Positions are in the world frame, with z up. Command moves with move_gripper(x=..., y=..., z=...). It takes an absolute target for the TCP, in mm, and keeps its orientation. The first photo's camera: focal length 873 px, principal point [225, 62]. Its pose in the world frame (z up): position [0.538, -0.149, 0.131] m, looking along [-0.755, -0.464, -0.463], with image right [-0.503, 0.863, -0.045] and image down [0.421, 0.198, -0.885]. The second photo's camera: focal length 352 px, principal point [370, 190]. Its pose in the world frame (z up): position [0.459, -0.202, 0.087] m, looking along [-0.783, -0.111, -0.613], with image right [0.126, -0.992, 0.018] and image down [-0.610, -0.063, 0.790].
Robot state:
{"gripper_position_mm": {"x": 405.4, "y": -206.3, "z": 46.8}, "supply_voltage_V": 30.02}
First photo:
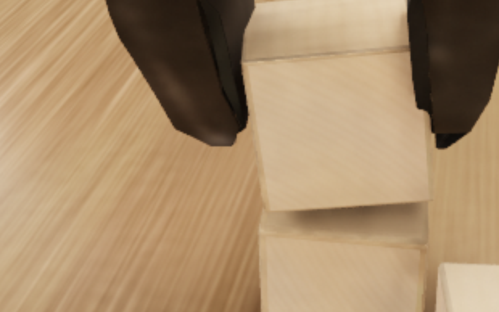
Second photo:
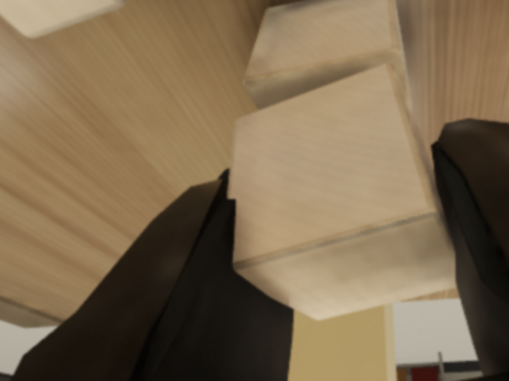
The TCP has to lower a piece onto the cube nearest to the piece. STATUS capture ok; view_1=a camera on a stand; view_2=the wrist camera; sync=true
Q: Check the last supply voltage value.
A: 30.02 V
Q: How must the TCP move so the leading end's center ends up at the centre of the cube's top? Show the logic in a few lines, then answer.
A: Now at {"x": 405.4, "y": -206.3, "z": 46.8}
Move by {"x": -0.2, "y": 0.9, "z": -5.4}
x: 405.4 - 0.2 = 405.2
y: -206.3 + 0.9 = -205.4
z: 46.8 - 5.4 = 41.4
Final answer: move_gripper(x=405.2, y=-205.4, z=41.4)
